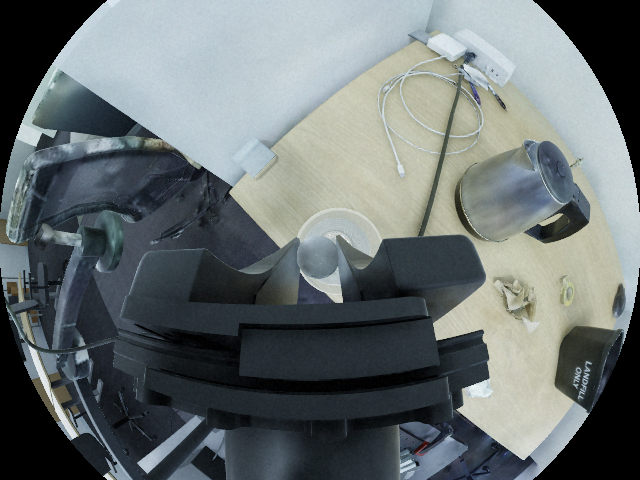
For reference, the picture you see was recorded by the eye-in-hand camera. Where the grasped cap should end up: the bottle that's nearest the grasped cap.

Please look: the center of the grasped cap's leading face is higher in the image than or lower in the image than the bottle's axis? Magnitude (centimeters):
0.62 cm lower
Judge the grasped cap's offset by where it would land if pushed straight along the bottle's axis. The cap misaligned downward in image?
Yes
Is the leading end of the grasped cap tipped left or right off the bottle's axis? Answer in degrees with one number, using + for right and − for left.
-4
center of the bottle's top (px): (334, 248)
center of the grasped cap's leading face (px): (318, 257)
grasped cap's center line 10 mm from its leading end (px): (317, 256)
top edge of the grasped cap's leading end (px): (318, 236)
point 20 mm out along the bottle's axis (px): (332, 247)
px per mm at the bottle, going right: 1.4
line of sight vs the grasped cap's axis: 5°
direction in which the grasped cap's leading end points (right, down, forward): [0.05, 0.14, 0.99]
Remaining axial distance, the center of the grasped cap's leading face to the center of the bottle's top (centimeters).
Unclear from nearly end-on: probably 0.00 to 1.40 cm. A side view would settle it.
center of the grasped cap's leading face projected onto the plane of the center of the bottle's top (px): (319, 257)
